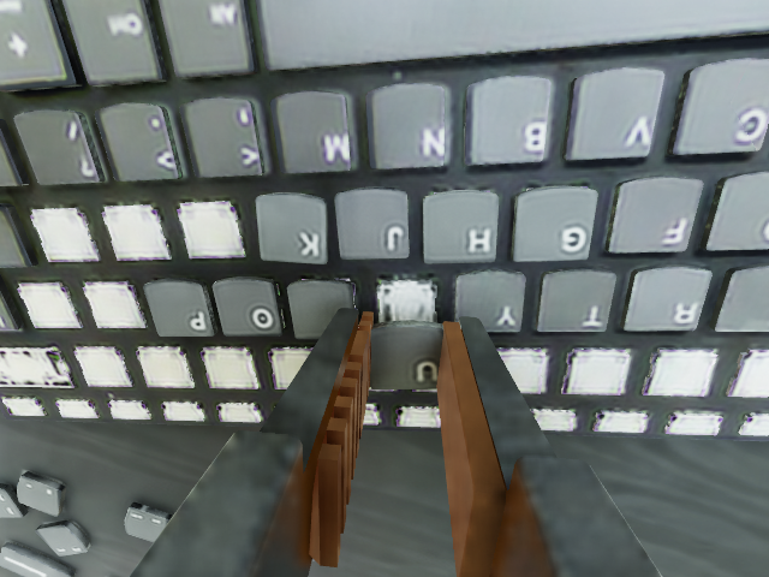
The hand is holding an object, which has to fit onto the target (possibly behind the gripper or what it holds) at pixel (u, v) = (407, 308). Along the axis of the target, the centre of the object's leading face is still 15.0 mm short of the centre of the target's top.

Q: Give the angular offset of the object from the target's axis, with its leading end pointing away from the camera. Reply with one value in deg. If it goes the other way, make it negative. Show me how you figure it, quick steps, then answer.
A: Leading end at (405, 353)
10 mm back along its center line: (404, 387)
If it were straight, that would be at (403, 384)
The difference has a component of 2.9 px away from the camera
At about 4.72 px/mm, that's 2.9 / 4.72 = 0.6 mm
Its tail end leans asin(0.6 / 10) = 3° that way, so its leading end points towards the camera
Answer: -3
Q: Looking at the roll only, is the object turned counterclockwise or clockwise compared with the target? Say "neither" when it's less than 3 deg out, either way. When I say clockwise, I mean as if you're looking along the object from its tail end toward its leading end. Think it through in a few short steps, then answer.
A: Across its leading end, its midline runs from (367, 354) to (444, 352)
Matched to the target, that would run from (367, 353) to (444, 353)
So it's rolled about 1° counterclockwise
Answer: neither
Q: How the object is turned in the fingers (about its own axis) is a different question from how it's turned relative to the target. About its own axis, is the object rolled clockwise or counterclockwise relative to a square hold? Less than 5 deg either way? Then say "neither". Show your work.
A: Across its leading end, its midline runs from (367, 354) to (444, 352)
Square in the fingers, that would run from (367, 350) to (444, 356)
So it's rolled about 7° counterclockwise
Answer: Counterclockwise
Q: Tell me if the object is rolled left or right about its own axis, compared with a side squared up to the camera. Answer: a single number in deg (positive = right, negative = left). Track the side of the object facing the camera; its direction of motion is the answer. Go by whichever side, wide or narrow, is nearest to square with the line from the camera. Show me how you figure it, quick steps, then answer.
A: Across its leading end, its midline runs from (367, 354) to (444, 352)
Square to the camera, that would run from (367, 351) to (444, 355)
So it's rolled about 4° left
Answer: -4
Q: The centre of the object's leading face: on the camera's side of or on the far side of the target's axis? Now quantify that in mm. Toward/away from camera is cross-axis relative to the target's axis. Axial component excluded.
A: 2.9 mm to the far side
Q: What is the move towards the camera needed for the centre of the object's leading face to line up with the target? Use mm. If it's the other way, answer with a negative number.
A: 2.9
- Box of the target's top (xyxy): [376, 281, 437, 333]
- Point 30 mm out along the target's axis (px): (400, 388)
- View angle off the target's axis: 25 deg
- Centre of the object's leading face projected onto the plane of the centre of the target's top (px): (408, 319)
